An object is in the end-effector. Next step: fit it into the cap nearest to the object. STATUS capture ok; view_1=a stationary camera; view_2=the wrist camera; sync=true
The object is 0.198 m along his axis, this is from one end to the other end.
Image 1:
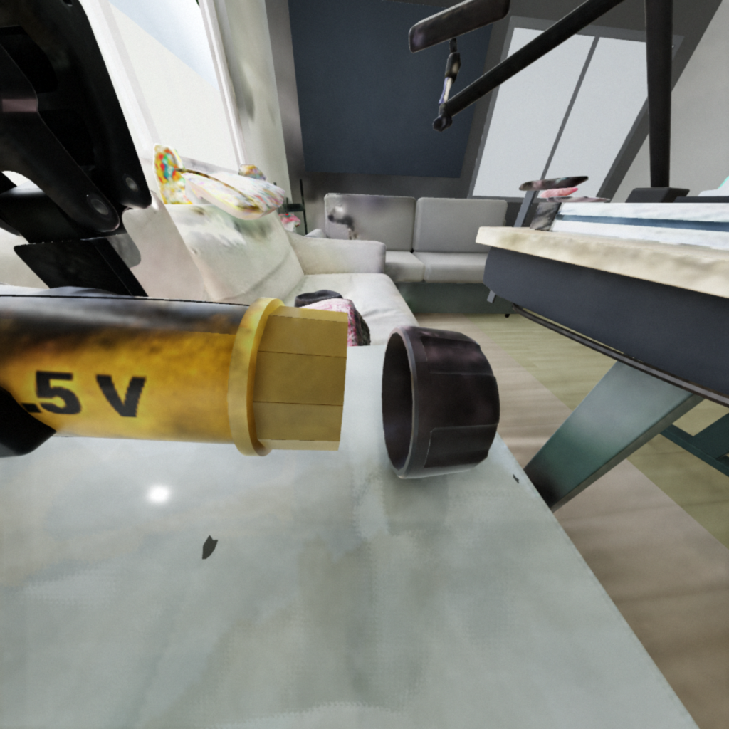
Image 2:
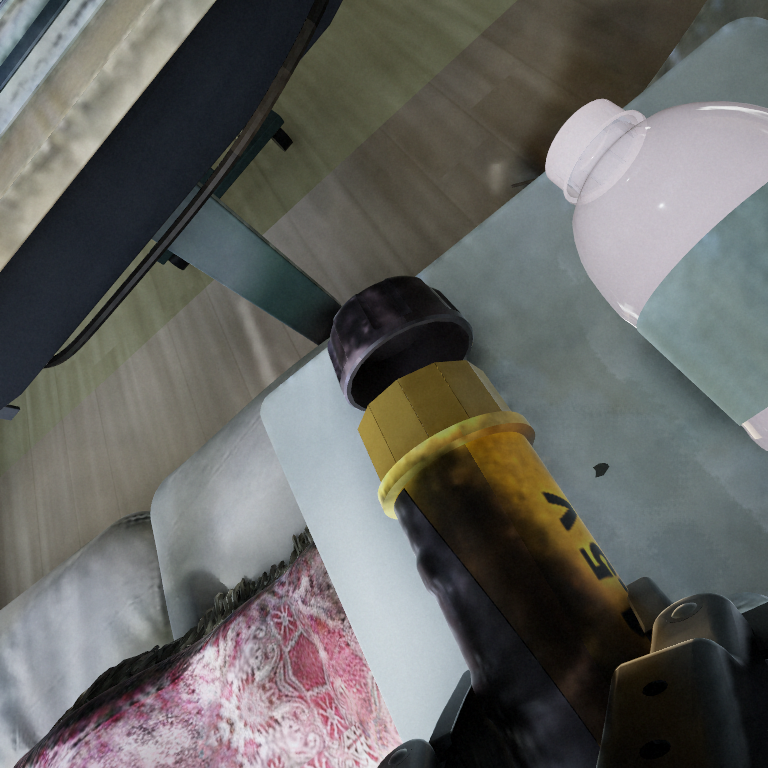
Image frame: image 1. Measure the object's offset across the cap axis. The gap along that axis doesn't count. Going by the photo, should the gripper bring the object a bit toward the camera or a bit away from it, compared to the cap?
A bit away from the camera, 2.2 mm.

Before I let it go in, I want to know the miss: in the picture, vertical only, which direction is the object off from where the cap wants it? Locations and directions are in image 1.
Up

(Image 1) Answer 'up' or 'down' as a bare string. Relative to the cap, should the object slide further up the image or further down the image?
down

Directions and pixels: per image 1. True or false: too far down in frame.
False

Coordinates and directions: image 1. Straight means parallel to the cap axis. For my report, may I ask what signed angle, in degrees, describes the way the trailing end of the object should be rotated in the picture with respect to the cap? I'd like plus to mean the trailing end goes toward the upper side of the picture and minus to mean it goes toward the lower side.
-2.9°

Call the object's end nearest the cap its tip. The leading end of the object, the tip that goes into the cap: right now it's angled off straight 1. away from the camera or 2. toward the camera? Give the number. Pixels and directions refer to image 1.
1
